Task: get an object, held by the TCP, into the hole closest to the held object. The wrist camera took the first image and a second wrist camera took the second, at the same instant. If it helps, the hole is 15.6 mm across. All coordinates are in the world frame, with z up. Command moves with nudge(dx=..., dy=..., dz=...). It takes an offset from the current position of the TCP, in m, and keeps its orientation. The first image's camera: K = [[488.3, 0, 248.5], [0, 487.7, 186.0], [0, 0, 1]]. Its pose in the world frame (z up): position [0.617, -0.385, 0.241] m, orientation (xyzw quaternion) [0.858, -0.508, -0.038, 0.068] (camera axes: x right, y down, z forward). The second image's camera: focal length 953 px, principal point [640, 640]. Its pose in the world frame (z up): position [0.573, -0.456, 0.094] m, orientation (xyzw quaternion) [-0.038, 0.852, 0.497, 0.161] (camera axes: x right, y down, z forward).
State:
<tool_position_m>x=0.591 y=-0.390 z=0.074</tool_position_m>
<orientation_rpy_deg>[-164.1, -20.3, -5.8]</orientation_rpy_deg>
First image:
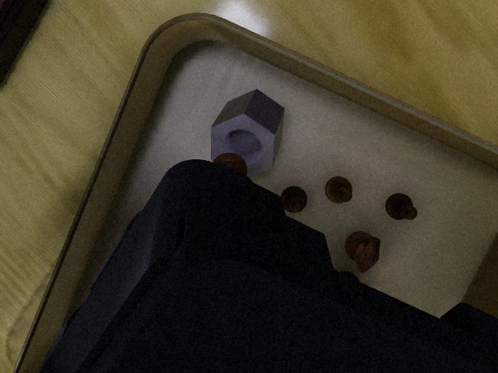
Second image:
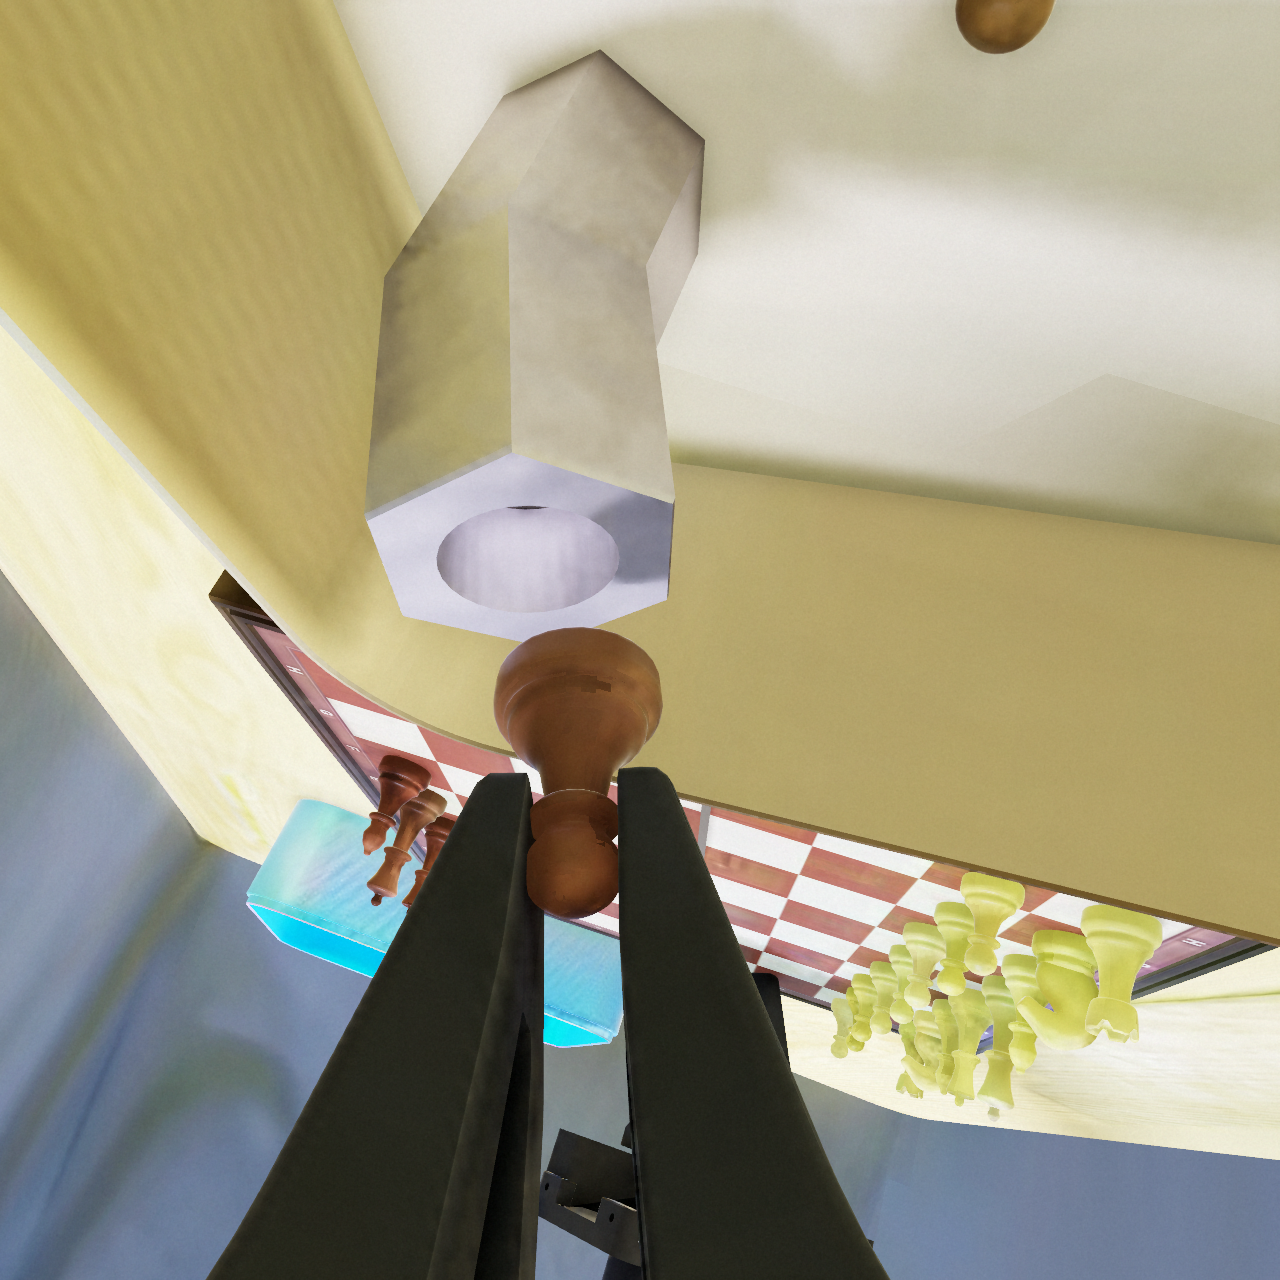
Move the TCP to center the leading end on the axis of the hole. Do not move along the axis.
nudge(dx=0.003, dy=-0.001, dz=0.001)
